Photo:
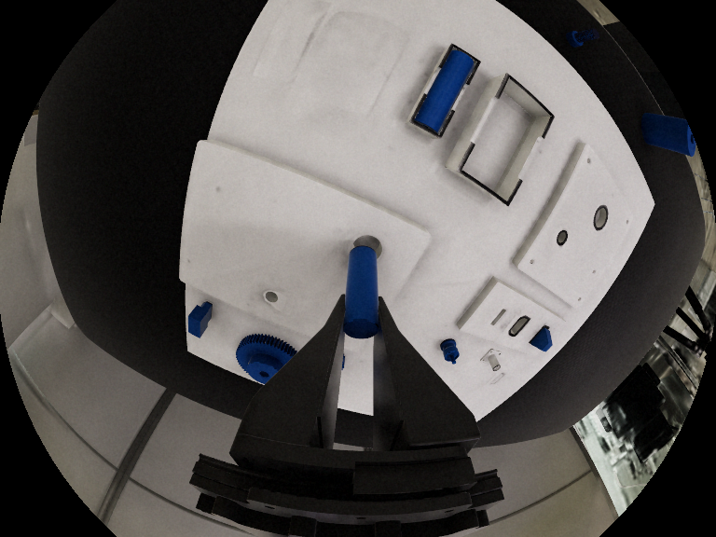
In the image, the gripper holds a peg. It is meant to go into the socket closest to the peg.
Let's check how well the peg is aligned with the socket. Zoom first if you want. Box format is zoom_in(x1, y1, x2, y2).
zoom_in(290, 210, 450, 370)
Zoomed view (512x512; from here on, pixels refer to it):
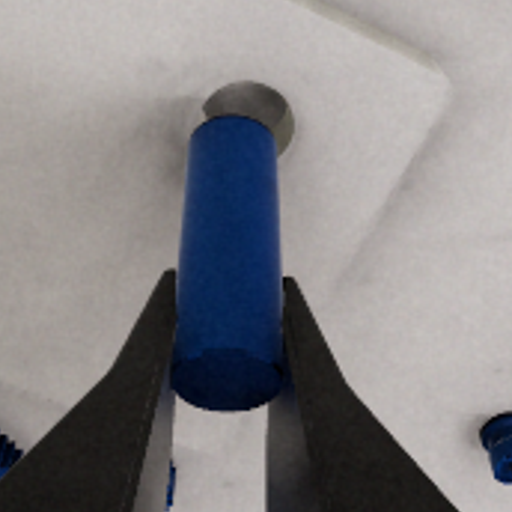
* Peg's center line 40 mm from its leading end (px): (228, 330)
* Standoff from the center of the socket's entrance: 4.2 mm
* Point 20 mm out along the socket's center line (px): (248, 178)
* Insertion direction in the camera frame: [0.02, -0.48, 0.88]

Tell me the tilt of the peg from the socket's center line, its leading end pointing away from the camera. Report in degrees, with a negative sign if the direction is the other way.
-14

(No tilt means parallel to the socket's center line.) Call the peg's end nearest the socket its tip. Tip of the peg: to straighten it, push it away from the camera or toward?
Away

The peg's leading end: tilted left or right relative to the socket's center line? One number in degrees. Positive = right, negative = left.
1
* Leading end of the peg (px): (232, 148)

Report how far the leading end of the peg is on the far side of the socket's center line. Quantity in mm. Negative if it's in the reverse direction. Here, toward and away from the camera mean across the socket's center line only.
2.3

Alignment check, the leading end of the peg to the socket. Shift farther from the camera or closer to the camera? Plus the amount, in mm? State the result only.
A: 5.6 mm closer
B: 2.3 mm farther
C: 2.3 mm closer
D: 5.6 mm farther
C
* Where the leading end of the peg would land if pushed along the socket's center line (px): (232, 138)
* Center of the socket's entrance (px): (246, 126)
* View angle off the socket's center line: 24°
